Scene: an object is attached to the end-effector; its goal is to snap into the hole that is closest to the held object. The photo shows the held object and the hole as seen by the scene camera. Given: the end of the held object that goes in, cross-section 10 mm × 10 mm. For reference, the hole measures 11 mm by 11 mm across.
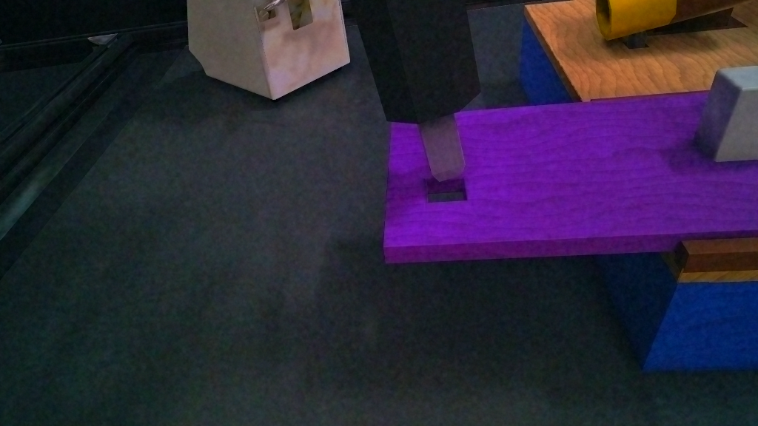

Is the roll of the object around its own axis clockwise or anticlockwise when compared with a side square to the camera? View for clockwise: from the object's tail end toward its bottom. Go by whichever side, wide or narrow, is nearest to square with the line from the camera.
anticlockwise
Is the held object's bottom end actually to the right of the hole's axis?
yes
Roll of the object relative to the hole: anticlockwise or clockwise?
anticlockwise
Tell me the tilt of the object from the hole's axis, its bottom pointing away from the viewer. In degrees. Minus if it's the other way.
-4
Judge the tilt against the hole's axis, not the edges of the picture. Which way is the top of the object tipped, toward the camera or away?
away
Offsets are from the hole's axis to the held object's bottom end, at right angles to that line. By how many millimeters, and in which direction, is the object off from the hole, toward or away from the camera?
3 mm away from the camera
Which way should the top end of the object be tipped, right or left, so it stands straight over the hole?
It should be tipped right.
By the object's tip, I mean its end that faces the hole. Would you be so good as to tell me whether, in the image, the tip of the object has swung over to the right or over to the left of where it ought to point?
It has swung 10° over to the right.
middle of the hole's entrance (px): [445, 188]
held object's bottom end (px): [448, 173]
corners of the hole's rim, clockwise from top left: [425, 178], [463, 176], [466, 199], [426, 201]
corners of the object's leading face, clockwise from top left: [432, 171], [458, 163], [464, 176], [437, 184]
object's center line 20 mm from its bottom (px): [433, 113]
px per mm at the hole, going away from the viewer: 2.0
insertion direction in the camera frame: [0.11, 0.77, 0.63]
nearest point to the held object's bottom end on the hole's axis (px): [445, 179]
